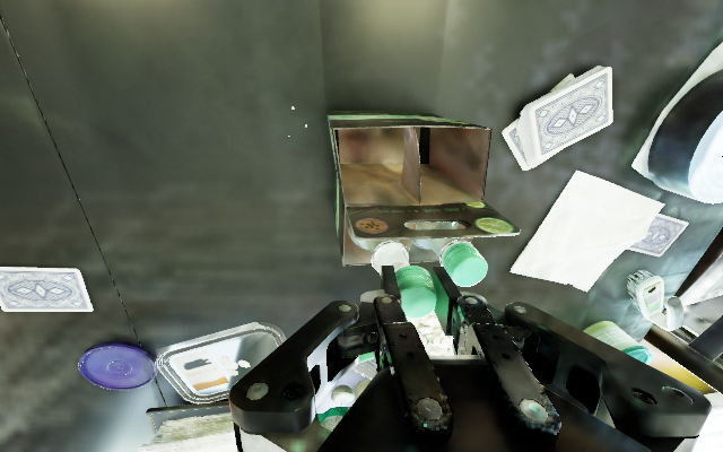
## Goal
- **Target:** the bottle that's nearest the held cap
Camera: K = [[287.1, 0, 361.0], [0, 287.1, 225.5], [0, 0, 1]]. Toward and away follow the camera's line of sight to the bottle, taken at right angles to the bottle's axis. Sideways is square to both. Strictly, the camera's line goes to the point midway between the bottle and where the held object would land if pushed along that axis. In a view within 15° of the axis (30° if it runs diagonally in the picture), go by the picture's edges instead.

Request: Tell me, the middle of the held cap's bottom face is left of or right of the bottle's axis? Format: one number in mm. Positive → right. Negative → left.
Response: +5.8
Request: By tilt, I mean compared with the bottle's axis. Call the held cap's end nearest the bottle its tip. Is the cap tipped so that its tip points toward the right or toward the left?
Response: Its tip points toward the right.
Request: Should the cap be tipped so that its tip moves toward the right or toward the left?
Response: Its tip should move toward the left.
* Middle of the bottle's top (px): [396, 273]
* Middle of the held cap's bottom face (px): [410, 281]
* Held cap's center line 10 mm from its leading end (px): [413, 293]
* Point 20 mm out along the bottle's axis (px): [405, 293]
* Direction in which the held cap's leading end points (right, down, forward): [0.01, -0.49, 0.87]
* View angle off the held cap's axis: 41°
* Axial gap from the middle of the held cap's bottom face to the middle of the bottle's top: 12.0 mm
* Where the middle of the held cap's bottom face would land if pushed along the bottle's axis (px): [405, 270]
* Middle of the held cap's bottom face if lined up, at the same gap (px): [401, 285]
